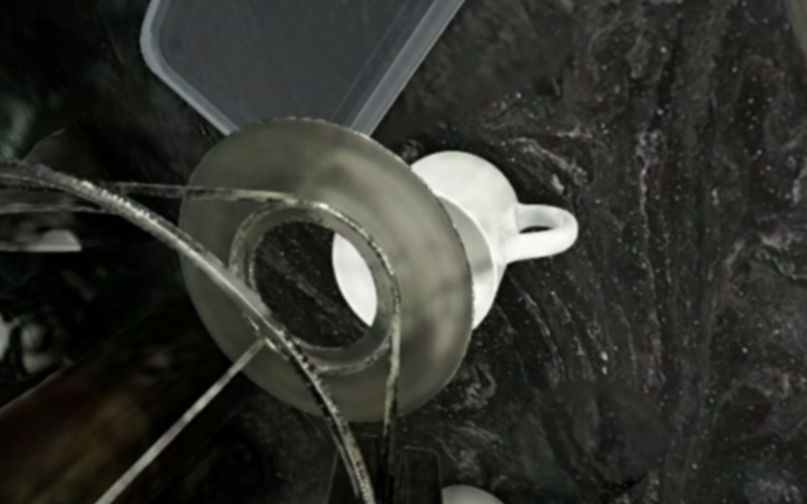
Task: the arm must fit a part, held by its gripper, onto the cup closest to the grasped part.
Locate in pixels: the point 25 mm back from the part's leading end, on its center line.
(268, 324)
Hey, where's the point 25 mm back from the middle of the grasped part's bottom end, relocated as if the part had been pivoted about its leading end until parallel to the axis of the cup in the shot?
(269, 325)
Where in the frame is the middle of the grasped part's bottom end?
(314, 286)
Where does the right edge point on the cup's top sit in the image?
(497, 282)
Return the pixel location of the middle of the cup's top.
(410, 270)
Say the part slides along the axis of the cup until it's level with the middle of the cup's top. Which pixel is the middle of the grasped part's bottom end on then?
(399, 210)
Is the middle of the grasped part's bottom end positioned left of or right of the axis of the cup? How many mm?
left, 4.7 mm
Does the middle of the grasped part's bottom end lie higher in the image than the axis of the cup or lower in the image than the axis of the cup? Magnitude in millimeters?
higher, 27.6 mm
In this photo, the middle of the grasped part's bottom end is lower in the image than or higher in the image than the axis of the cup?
higher
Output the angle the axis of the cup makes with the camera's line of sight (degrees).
30°
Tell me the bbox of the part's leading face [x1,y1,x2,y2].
[179, 117, 473, 421]
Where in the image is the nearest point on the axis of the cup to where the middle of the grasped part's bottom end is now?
(333, 364)
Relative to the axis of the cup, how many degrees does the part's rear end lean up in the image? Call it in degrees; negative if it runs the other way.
+1
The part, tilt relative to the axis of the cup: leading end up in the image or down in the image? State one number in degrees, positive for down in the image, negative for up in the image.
+1
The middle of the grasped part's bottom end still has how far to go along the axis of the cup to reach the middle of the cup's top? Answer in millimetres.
77.7 mm
